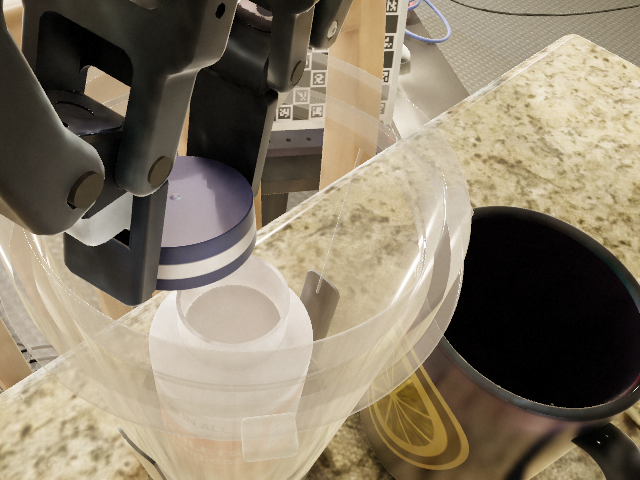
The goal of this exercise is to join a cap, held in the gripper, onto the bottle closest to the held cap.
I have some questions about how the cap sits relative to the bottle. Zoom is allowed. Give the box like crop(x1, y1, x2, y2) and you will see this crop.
crop(0, 90, 390, 480)
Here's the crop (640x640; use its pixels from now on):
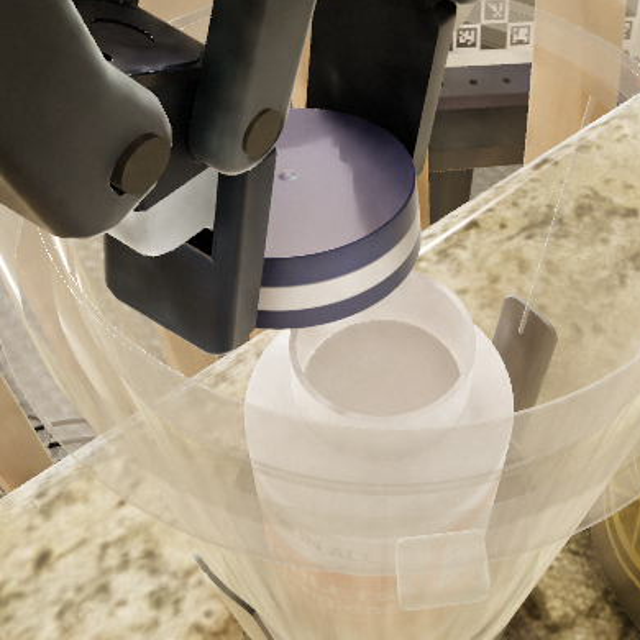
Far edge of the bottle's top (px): (379, 266)
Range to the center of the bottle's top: 16.0 cm
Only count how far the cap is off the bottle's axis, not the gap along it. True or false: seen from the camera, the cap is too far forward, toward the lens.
False
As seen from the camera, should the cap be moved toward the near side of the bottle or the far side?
near
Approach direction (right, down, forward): [-0.13, 0.63, 0.77]
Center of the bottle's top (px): (384, 340)
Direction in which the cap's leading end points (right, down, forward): [-0.06, 0.76, 0.65]
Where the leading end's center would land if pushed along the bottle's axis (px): (301, 296)
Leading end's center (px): (296, 242)
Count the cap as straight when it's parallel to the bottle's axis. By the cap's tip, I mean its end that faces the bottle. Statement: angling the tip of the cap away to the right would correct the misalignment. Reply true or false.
false
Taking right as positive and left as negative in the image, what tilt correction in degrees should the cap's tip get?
-2.4°
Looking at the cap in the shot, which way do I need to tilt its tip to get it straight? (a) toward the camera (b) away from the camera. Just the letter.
b
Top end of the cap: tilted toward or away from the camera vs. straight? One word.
away
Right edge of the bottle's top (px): (476, 335)
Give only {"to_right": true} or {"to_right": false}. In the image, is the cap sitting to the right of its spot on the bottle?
{"to_right": false}
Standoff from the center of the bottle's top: 15 mm
